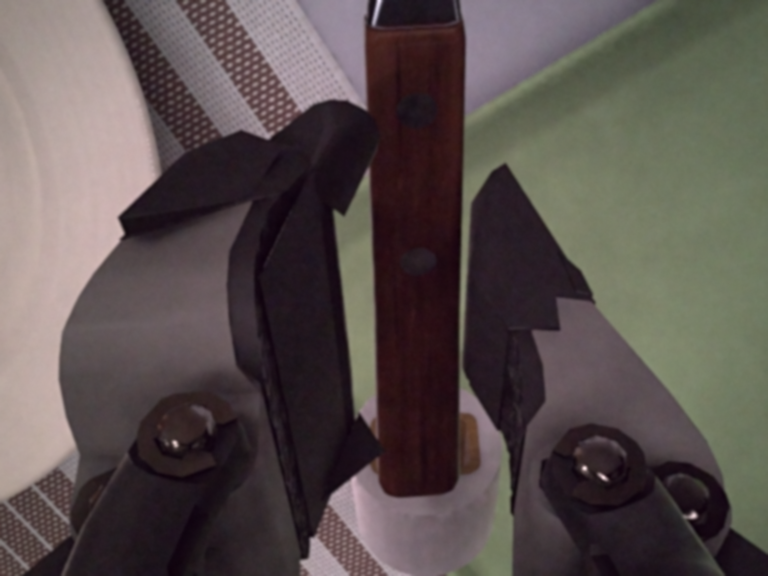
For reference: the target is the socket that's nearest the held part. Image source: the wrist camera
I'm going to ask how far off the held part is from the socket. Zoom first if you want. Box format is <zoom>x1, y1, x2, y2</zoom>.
<zoom>170, 176, 570, 576</zoom>
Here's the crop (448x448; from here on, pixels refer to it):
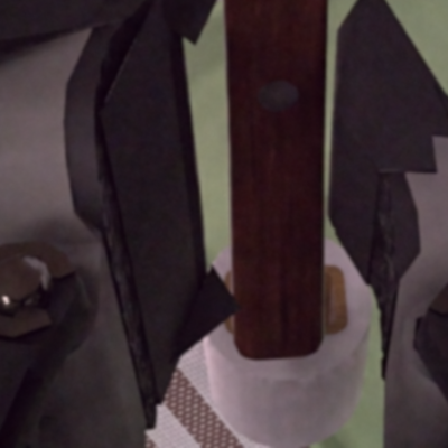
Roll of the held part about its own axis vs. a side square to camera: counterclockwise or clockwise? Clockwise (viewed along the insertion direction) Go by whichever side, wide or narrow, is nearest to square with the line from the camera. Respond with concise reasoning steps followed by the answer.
Across its leading end, its midline runs from (240, 345) to (314, 340)
Square to the camera, that would run from (240, 342) to (314, 342)
So it's rolled about 4° counterclockwise
Final answer: Counterclockwise
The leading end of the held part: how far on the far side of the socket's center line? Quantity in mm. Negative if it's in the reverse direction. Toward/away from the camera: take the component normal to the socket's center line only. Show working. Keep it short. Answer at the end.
Leading end at (277, 342), socket at (285, 300)
Gap along the axis ≈ 16.5 mm
Pushed straight in, it lands at (278, 382)
Its miss has a component of 82.3 px to the near side
Scale that way ≈ 4.55 px/mm
Offset = 82.3 / 4.55 = 18.1 mm
Final answer: -18.1
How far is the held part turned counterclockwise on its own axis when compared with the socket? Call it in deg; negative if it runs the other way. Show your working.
Across its leading end, its midline runs from (240, 345) to (314, 340)
Matched to the socket, that would run from (240, 343) to (314, 341)
So it's rolled about 3° counterclockwise
Final answer: 3
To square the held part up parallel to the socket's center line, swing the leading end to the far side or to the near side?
Far side
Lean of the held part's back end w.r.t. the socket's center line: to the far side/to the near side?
Far side
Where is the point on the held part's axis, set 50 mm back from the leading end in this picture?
(275, 139)
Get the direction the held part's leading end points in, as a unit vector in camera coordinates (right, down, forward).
[0.03, 0.74, 0.67]
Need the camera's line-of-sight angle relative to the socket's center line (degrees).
30 degrees
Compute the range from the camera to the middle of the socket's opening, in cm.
20.5 cm
